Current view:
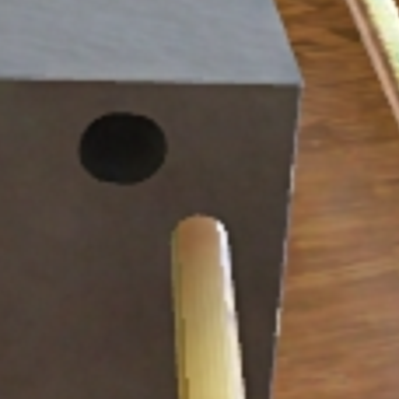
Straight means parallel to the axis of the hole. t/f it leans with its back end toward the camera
true
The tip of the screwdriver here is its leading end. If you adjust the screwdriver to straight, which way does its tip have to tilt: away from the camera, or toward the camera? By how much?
Toward the camera, 5 degrees
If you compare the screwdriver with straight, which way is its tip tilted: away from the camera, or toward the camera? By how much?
Away from the camera, 5 degrees
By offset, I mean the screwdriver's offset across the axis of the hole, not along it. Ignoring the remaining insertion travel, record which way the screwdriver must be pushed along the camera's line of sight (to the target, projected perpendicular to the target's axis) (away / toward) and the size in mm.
Away, 2 mm
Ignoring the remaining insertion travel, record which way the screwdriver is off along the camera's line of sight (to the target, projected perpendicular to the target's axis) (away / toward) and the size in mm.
Toward, 2 mm
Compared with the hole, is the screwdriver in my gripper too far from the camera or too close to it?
It's too close to the camera.
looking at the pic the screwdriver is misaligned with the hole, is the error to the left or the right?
to the right
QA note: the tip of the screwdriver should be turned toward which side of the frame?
Left
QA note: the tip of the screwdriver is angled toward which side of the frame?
Right
